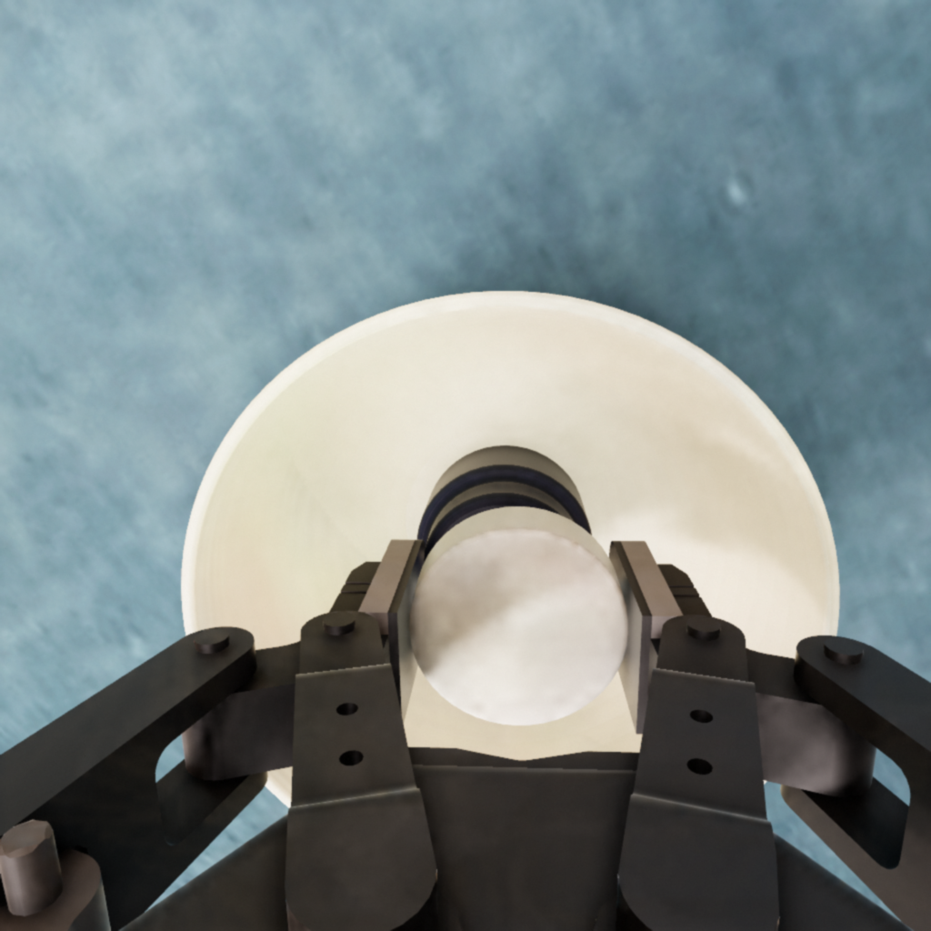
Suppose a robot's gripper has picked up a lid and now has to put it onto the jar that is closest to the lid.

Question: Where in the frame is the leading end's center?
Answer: (517, 601)
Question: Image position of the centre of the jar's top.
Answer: (503, 573)
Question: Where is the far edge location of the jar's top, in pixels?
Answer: (502, 646)
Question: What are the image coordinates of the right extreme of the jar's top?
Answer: (585, 575)
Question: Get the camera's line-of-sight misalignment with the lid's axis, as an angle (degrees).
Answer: 26°
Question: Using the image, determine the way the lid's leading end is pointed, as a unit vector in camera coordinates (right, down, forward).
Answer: [0.06, -0.27, 0.96]
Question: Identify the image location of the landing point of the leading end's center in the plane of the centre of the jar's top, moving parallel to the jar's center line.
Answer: (517, 580)
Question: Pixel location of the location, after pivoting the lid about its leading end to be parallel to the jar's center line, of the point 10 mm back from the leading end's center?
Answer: (517, 625)
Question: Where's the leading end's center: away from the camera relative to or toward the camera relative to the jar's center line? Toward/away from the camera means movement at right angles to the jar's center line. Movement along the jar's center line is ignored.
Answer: away
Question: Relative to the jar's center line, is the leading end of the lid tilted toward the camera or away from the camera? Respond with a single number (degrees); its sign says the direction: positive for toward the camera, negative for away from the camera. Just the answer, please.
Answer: 0
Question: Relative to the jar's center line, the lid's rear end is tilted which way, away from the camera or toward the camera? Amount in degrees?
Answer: 0°
